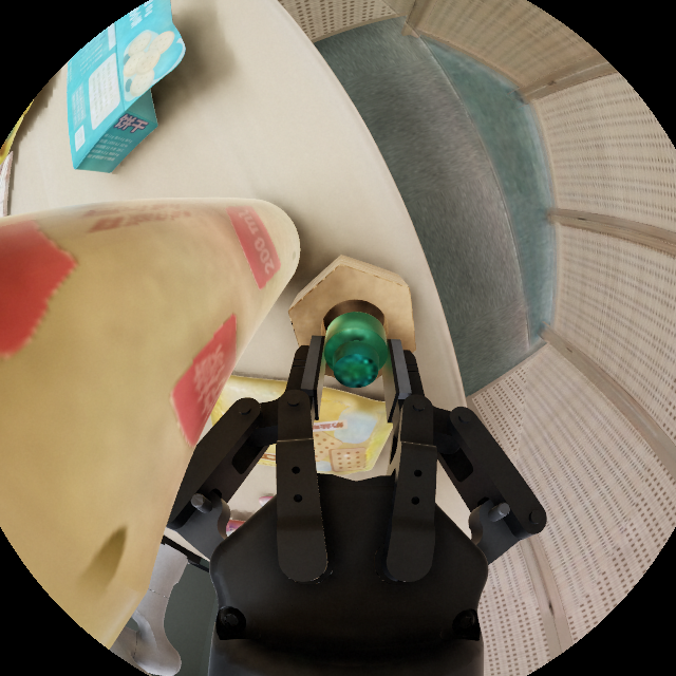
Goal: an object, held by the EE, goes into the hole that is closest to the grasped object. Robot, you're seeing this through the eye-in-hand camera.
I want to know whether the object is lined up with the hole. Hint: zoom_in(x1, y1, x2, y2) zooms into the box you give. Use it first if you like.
zoom_in(290, 260, 420, 390)
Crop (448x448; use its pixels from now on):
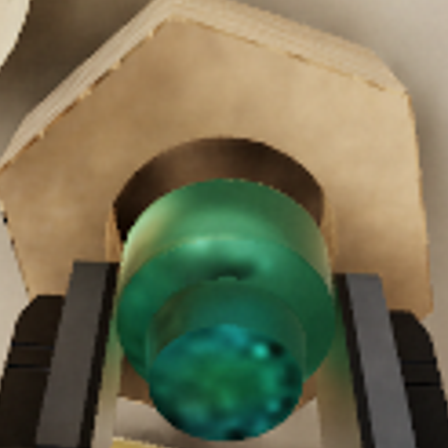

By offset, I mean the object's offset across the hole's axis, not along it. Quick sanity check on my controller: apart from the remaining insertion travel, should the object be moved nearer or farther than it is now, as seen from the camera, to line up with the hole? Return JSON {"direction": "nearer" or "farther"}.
{"direction": "nearer"}

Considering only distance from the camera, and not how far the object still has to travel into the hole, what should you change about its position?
Move it closer to the camera

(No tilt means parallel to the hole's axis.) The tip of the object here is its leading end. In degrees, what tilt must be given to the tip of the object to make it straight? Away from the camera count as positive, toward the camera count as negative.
+8°

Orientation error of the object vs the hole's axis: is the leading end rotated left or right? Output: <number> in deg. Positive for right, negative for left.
3

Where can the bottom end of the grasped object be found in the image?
(225, 265)

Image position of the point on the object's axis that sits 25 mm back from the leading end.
(224, 371)

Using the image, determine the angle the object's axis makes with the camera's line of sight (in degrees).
34°

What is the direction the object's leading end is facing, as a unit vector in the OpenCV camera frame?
[0.06, -0.56, 0.83]

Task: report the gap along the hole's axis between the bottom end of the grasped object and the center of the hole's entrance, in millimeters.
2.4 mm

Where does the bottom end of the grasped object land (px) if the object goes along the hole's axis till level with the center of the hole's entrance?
(225, 258)

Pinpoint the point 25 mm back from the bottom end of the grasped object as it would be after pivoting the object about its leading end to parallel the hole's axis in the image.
(232, 349)
